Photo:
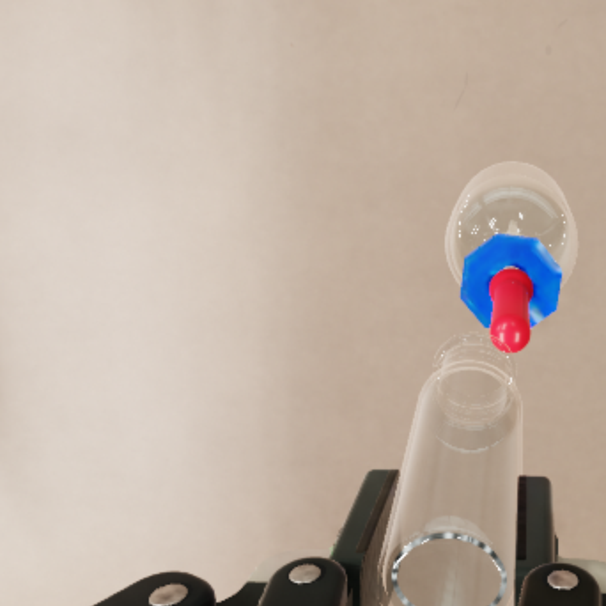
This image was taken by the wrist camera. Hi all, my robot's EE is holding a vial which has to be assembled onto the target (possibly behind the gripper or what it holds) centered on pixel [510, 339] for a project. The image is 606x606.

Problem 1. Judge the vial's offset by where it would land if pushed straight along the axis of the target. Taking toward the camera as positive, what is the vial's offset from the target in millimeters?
-2 mm
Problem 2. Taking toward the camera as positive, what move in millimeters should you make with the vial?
2 mm
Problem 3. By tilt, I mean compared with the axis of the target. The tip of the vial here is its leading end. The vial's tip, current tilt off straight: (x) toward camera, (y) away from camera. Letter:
x
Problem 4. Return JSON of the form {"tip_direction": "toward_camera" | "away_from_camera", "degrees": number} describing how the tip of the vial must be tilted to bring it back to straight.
{"tip_direction": "away_from_camera", "degrees": 6}
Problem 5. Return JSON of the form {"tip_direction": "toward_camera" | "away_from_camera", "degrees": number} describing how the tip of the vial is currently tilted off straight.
{"tip_direction": "toward_camera", "degrees": 6}
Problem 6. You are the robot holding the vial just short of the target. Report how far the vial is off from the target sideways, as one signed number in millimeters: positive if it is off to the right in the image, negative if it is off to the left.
-10 mm
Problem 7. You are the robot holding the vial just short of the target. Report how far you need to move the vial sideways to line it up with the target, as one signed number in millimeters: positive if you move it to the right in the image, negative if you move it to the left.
+10 mm
